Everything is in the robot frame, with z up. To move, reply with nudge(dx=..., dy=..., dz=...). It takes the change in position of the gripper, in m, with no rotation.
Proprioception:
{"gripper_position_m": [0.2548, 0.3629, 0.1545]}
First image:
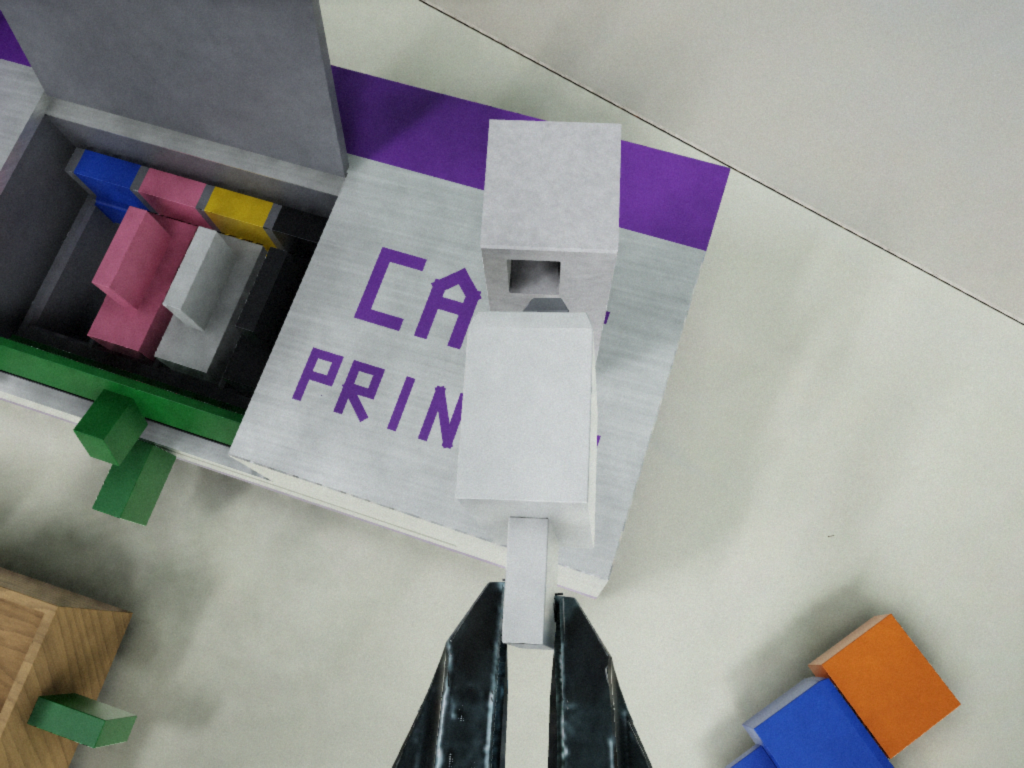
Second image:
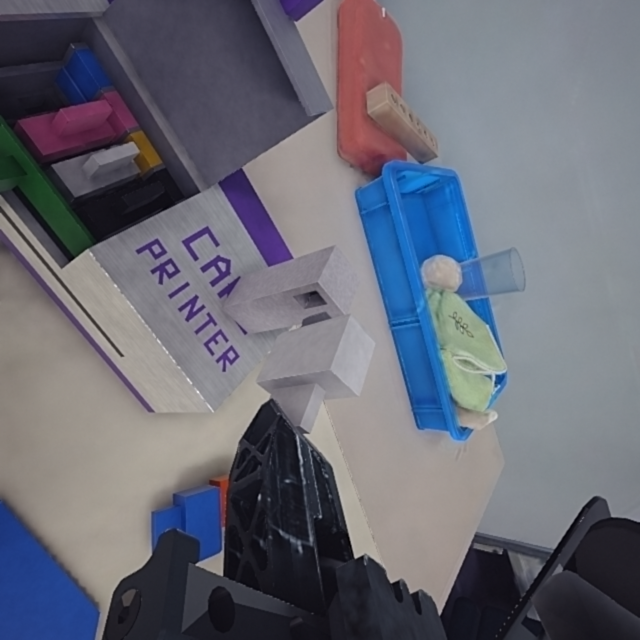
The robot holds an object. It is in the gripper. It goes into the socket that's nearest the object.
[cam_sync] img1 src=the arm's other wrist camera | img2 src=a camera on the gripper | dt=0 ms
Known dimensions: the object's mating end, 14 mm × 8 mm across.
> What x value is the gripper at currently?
0.2548 m
